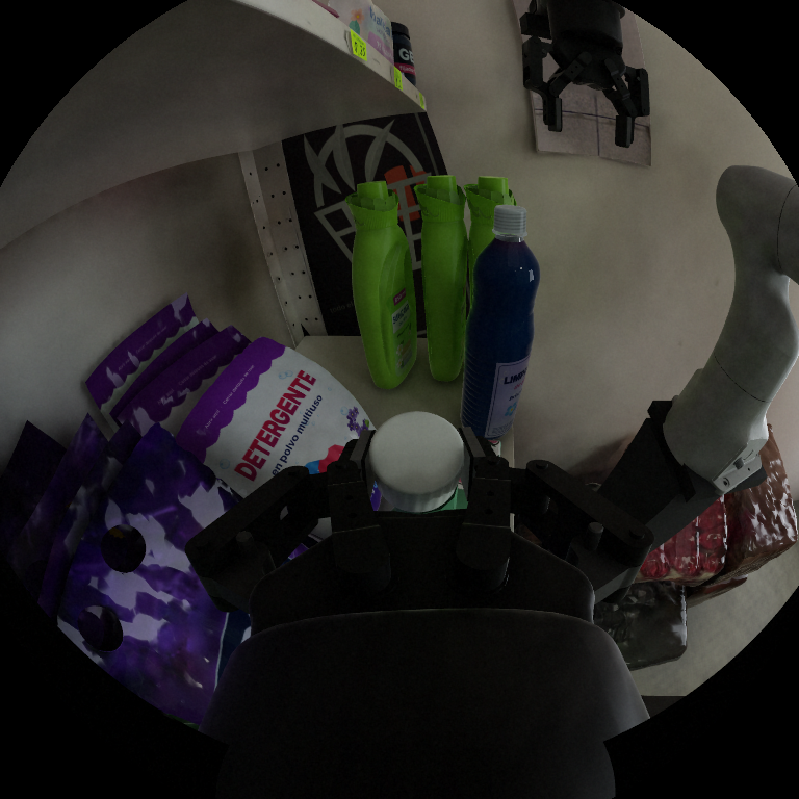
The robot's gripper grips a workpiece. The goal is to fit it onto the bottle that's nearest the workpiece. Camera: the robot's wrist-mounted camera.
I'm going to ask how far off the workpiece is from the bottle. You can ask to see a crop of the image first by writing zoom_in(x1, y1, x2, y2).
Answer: zoom_in(340, 440, 480, 580)
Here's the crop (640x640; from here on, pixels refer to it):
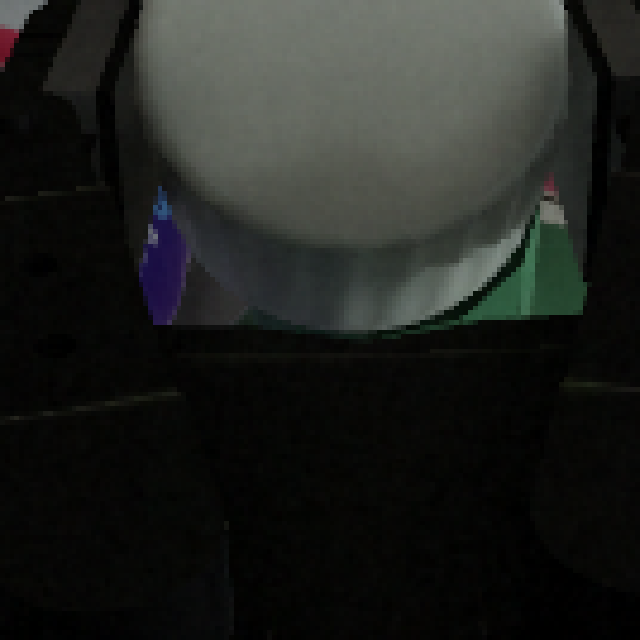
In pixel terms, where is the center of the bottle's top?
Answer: (382, 194)
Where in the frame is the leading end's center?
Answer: (353, 159)
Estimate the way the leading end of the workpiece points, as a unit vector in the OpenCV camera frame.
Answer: [0.04, 0.54, 0.84]
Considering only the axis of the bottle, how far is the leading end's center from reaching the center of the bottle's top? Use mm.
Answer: 8 mm
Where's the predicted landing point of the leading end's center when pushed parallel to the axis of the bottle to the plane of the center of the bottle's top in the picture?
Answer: (356, 193)
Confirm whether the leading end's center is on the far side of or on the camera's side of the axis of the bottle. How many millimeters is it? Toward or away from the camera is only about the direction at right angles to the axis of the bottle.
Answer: 0 mm
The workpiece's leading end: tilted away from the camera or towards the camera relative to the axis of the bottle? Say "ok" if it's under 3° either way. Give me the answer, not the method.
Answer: Away
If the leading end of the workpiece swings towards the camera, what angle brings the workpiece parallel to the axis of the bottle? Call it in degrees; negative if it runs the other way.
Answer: +13
